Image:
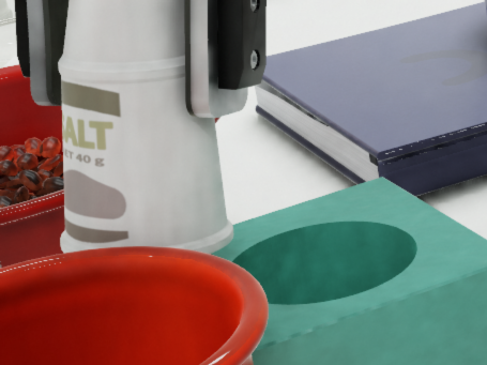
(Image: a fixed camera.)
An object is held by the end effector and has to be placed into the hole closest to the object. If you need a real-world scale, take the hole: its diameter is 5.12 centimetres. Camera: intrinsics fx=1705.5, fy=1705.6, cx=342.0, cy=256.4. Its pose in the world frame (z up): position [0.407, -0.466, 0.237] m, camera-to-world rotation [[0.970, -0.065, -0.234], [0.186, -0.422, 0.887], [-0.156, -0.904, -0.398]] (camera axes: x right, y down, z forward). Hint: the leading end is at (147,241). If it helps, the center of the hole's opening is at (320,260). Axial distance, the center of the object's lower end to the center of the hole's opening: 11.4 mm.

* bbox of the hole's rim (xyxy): [225, 221, 417, 304]
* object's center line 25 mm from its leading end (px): (140,149)
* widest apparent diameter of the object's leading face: 173 px
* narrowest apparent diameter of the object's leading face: 48 px
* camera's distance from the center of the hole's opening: 45.0 cm
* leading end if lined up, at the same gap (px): (313,221)
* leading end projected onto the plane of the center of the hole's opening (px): (156,279)

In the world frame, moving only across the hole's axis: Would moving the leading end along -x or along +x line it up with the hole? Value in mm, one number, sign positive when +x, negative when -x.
44.4

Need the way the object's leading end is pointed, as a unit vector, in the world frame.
[-0.09, -0.14, -0.99]

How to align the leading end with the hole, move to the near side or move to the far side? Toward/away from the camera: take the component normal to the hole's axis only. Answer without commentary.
near side

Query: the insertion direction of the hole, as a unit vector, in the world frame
[0.00, 0.00, -1.00]

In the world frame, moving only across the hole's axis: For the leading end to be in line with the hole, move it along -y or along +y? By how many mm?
5.3 mm +y

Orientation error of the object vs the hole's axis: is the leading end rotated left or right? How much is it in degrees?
8° left

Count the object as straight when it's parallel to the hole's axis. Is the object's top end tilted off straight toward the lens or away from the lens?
Away from the lens, 6 degrees.
